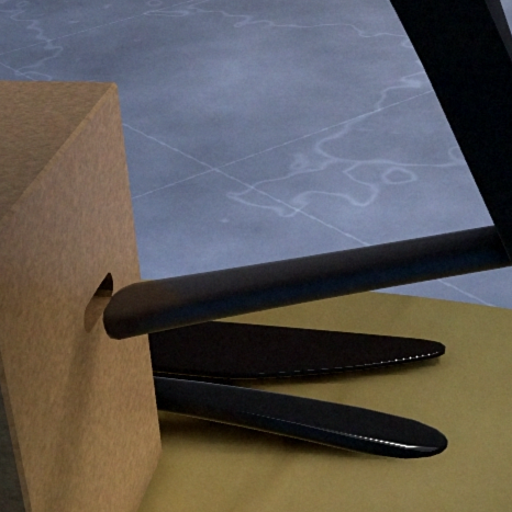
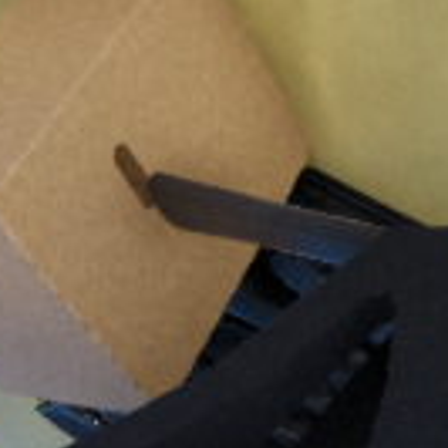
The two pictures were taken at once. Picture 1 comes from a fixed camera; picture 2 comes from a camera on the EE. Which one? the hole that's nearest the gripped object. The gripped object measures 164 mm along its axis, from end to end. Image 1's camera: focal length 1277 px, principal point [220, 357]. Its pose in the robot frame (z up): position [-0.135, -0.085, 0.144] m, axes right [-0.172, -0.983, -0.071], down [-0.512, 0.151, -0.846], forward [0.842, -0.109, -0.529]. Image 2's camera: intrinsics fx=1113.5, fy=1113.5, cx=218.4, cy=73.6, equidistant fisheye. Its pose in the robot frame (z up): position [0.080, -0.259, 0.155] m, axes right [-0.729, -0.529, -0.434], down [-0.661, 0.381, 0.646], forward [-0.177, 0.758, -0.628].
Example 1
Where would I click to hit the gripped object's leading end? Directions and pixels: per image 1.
[112, 313]

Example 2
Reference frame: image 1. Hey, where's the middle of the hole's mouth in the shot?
[99, 302]

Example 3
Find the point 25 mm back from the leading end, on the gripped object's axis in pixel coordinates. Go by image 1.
[265, 287]

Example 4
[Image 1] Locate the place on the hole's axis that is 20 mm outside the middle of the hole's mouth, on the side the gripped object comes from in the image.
[221, 309]

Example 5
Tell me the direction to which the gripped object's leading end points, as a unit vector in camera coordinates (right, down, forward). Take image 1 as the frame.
[-0.93, 0.14, 0.35]

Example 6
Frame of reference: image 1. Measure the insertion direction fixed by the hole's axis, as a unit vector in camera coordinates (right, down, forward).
[-0.97, -0.06, 0.23]

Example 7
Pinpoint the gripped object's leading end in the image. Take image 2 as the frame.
[162, 199]

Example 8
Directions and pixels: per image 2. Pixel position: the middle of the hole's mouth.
[136, 176]

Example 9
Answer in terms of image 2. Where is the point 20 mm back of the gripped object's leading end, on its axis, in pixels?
[234, 216]

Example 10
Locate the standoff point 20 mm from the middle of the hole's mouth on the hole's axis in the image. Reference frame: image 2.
[220, 172]

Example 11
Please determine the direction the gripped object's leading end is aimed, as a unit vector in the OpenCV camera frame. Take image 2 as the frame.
[-0.65, -0.06, 0.76]

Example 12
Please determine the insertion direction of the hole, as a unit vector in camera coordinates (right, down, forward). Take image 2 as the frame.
[-0.77, 0.09, 0.63]

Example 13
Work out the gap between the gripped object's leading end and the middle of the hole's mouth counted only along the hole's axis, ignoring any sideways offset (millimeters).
4

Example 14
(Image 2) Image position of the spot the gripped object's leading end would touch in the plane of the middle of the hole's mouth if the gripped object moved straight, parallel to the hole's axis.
[146, 199]

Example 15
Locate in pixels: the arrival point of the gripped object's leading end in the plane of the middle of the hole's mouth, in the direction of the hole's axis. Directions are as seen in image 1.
[88, 311]

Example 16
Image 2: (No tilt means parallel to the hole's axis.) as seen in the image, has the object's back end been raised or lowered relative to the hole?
it's been lowered.

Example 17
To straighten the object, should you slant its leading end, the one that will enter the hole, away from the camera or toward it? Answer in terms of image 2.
toward

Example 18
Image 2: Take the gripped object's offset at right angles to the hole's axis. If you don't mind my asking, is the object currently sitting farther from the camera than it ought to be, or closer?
farther

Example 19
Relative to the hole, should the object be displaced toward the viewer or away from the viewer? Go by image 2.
Toward the viewer
